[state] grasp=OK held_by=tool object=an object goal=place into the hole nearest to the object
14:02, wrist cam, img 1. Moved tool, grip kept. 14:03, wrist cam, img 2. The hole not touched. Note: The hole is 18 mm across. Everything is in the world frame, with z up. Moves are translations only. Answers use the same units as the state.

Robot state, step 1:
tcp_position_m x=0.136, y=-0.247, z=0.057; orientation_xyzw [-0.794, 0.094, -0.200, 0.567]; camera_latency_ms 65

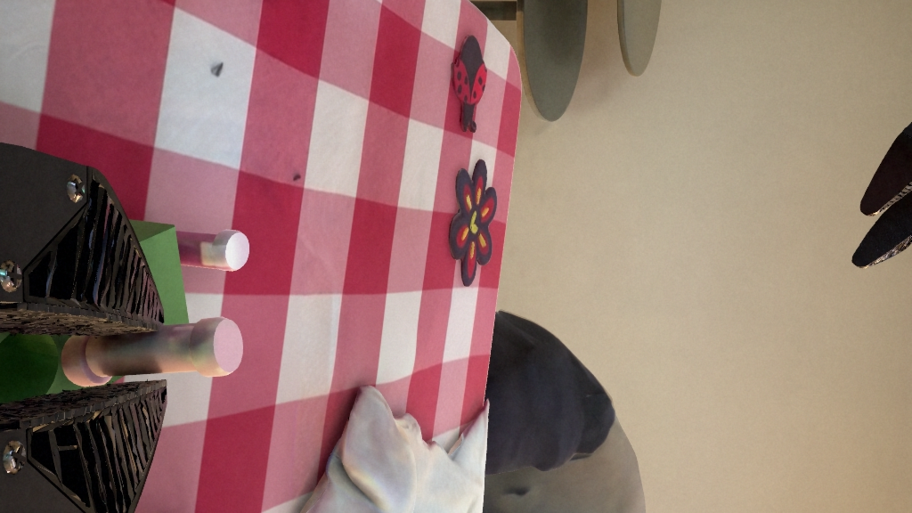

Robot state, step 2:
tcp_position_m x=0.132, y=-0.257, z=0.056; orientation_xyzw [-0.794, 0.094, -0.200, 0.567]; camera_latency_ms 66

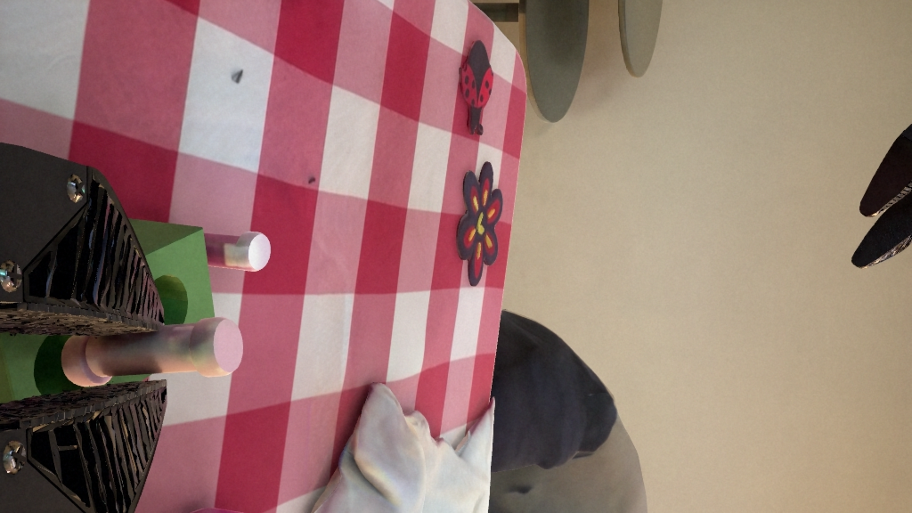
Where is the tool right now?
x=0.132, y=-0.257, z=0.056

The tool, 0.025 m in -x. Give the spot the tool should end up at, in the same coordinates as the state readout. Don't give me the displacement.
x=0.107, y=-0.257, z=0.056

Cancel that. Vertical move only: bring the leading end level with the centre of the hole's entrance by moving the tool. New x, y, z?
x=0.132, y=-0.257, z=0.052
